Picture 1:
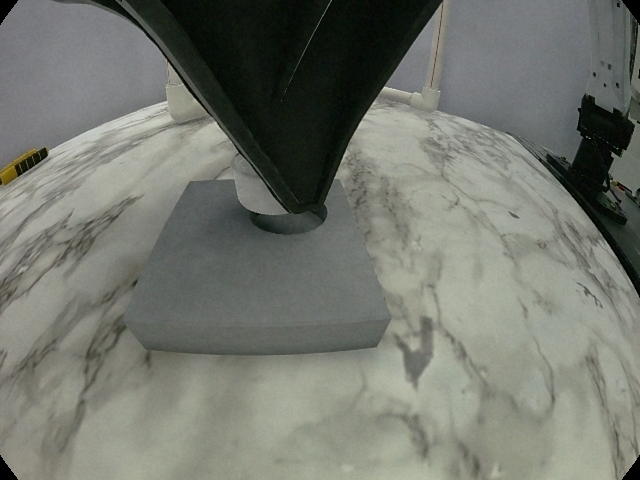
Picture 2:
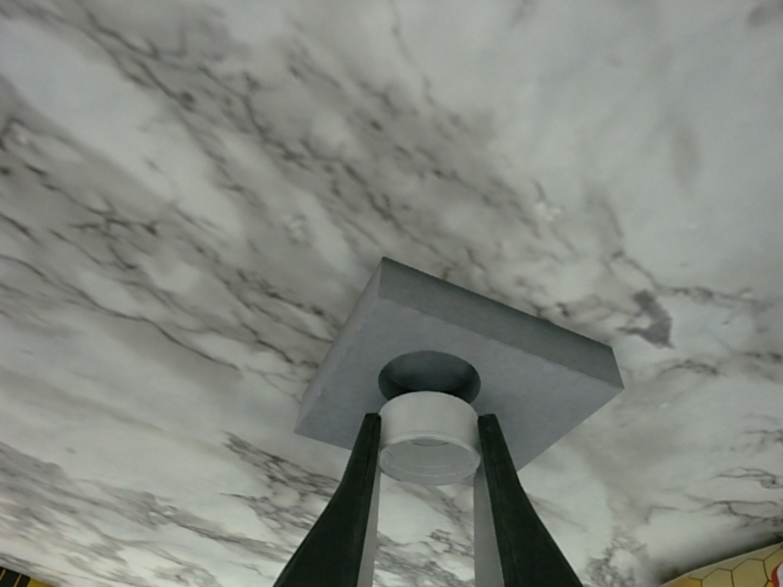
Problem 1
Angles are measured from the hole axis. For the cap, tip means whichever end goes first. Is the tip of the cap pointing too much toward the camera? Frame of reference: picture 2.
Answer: Yes

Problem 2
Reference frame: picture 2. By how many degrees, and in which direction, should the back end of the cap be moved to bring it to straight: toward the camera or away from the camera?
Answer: 3.8°, toward the camera

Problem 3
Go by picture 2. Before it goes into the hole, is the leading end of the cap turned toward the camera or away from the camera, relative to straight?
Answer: toward

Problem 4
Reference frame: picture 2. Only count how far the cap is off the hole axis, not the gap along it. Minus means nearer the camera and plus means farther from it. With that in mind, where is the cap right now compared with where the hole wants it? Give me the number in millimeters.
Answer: +4.3 mm

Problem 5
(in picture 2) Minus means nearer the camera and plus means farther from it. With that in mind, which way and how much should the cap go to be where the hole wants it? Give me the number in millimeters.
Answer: -4.3 mm
